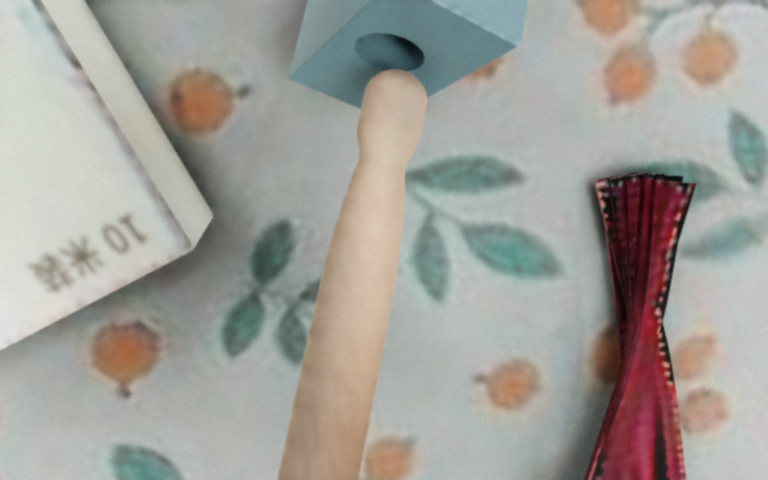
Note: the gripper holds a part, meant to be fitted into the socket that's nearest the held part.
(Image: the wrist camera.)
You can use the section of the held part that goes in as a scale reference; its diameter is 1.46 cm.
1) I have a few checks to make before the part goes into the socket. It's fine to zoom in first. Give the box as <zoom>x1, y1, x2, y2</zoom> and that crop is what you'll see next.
<zoom>250, 10, 540, 300</zoom>
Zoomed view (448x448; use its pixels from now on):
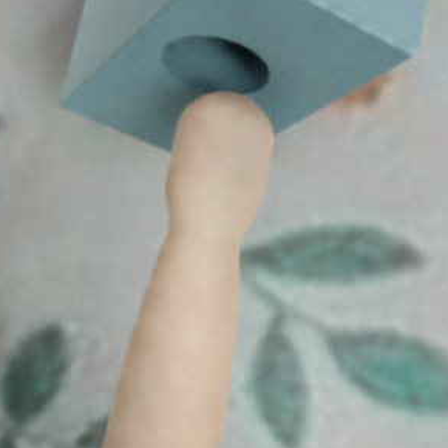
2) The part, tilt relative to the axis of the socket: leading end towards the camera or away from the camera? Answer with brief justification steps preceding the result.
If it were straight, the part would be seen about 62° from end-on
It's seen about 65° from end-on
Its rear end leans 65 - 62 = 3° away from the camera, so its leading end points towards the camera
Answer: Towards
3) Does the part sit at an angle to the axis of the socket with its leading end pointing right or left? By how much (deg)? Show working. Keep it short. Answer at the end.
Leading end at (232, 96)
30 mm back along its center line: (194, 285)
If it were straight, that would be at (193, 282)
The difference has a component of 1.1 px right
At about 6.89 px/mm, that's 1.1 / 6.89 = 0.2 mm
Its rear end leans asin(0.2 / 30) = 0° that way
Answer: 0°
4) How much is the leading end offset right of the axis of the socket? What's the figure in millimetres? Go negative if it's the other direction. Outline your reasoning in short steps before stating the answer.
Leading end at (232, 96), socket at (215, 67)
Gap along the axis ≈ 2.9 mm
Pushed straight in, it lands at (236, 79)
Its miss has a component of 23.4 px right
Scale that way ≈ 6.63 px/mm
Offset = 23.4 / 6.63 = 3.5 mm
Answer: 3.5
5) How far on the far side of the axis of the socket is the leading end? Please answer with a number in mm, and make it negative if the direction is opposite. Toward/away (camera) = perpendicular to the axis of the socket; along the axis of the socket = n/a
2.3
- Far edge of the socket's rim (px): (210, 93)
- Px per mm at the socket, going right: 6.7
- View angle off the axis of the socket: 61°
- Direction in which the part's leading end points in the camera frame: [0.19, -0.96, 0.18]
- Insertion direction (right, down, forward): [0.19, -0.95, 0.23]
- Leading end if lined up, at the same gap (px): (211, 84)
